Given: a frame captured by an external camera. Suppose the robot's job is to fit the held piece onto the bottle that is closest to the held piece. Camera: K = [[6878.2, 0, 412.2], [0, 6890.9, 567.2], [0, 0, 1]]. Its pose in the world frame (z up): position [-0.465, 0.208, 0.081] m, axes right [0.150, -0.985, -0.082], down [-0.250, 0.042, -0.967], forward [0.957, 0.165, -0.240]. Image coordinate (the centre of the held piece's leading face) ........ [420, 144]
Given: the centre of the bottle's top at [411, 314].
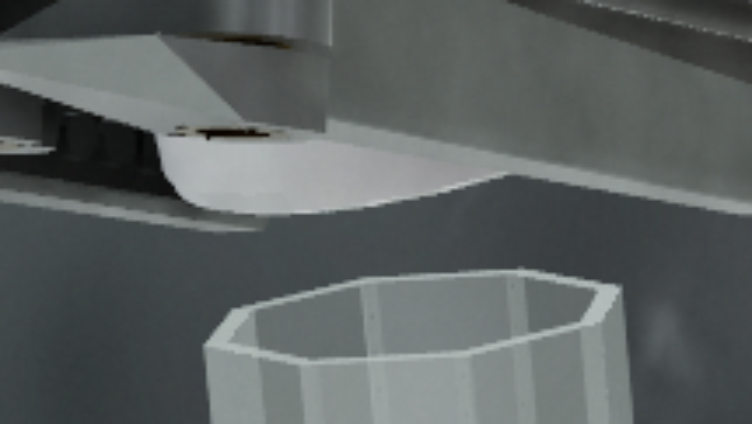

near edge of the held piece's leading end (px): [427, 203]
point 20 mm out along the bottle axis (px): [385, 11]
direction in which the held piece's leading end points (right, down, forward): [0.21, 0.94, 0.28]
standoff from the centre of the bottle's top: 11.0 mm
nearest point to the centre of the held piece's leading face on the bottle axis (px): [397, 148]
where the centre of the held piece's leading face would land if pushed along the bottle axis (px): [434, 310]
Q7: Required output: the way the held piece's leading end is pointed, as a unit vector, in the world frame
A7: [0.07, -0.12, -0.99]
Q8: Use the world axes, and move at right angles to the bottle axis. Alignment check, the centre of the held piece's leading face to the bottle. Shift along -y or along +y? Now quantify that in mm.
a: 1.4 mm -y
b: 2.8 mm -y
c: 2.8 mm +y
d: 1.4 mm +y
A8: d
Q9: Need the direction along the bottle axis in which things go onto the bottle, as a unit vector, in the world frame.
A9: [0.00, 0.00, -1.00]
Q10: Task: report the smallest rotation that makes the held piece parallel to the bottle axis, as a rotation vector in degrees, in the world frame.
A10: [7, 4, 0]
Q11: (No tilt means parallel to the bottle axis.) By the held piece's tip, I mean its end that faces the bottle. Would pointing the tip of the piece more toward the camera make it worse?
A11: No
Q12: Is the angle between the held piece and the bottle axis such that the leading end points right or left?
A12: right
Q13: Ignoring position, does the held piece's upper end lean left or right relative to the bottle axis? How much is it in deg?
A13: 7° left
